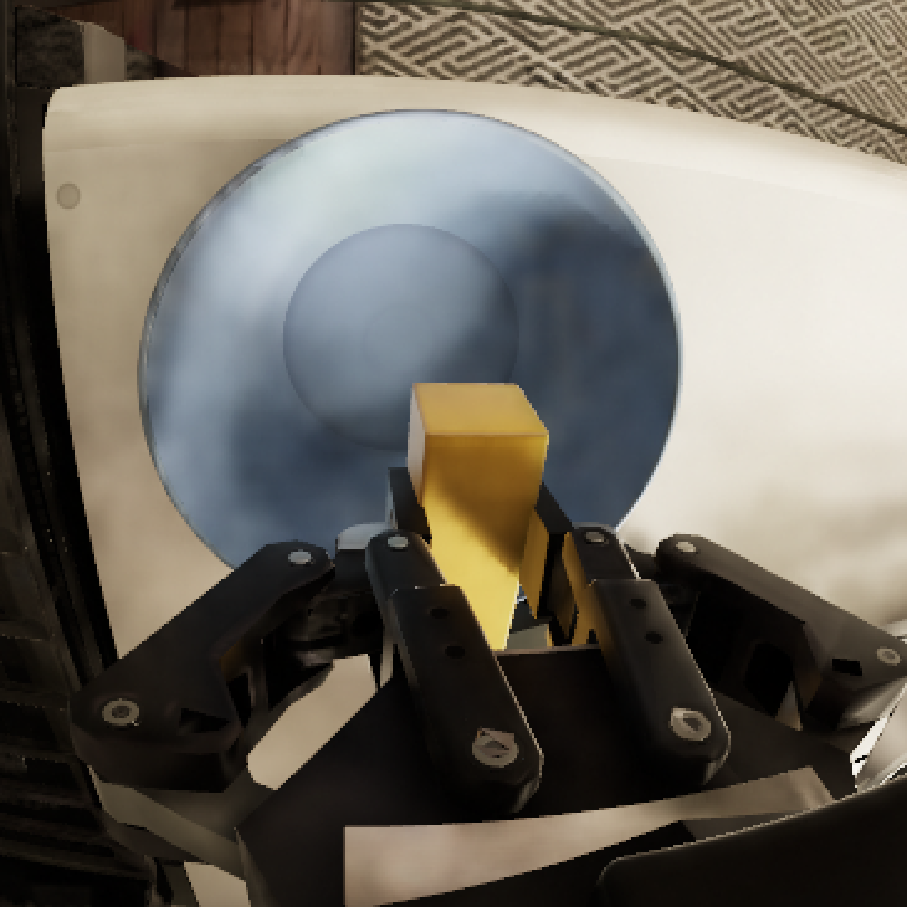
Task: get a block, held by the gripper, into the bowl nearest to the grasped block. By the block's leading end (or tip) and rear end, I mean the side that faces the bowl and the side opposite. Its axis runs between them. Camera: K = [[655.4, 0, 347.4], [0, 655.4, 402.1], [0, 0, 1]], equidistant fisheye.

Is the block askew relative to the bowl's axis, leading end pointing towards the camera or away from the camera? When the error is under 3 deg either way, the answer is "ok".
ok
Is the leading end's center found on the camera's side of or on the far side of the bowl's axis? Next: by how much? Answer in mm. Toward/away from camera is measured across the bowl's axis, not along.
far side, 22.5 mm
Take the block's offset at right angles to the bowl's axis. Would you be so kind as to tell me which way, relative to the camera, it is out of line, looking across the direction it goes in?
Away from the camera
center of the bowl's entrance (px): [424, 409]
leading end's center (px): [450, 519]
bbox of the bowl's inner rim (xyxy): [147, 118, 676, 622]
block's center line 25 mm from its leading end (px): [466, 577]
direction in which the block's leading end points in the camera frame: [-0.02, -0.42, 0.91]
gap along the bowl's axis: 25.2 mm
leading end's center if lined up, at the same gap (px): [436, 448]
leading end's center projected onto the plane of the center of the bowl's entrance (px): [438, 474]
